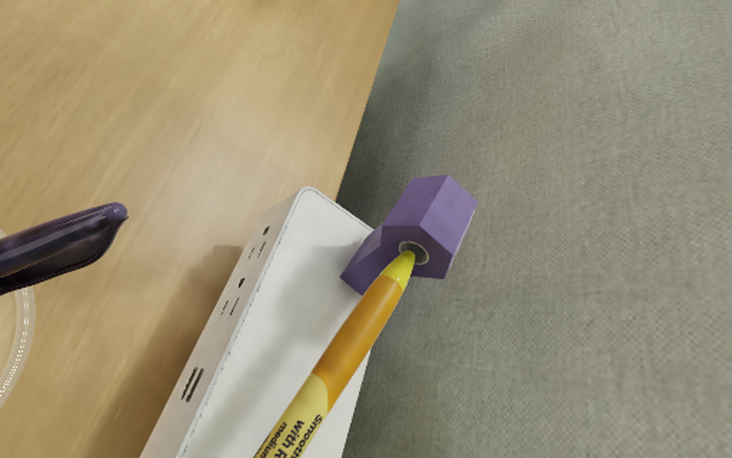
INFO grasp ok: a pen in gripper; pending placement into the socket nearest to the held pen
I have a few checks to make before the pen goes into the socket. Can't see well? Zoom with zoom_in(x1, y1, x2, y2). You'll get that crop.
zoom_in(320, 200, 470, 350)
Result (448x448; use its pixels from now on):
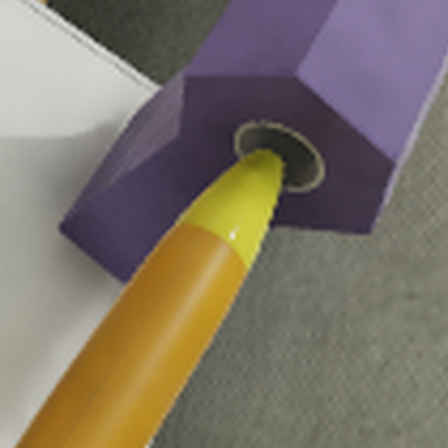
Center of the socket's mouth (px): (278, 156)
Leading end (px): (269, 158)
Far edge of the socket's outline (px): (266, 178)
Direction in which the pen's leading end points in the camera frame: [0.53, -0.68, 0.51]
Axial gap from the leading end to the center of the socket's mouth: 0.9 mm
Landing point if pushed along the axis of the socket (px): (272, 154)
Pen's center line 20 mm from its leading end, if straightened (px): (202, 277)
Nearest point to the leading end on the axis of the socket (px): (275, 161)

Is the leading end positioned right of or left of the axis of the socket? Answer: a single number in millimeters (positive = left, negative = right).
0.8

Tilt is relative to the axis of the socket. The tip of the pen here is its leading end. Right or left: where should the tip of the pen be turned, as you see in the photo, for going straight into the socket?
left

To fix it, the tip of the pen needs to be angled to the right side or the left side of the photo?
It needs to be angled to the left side.
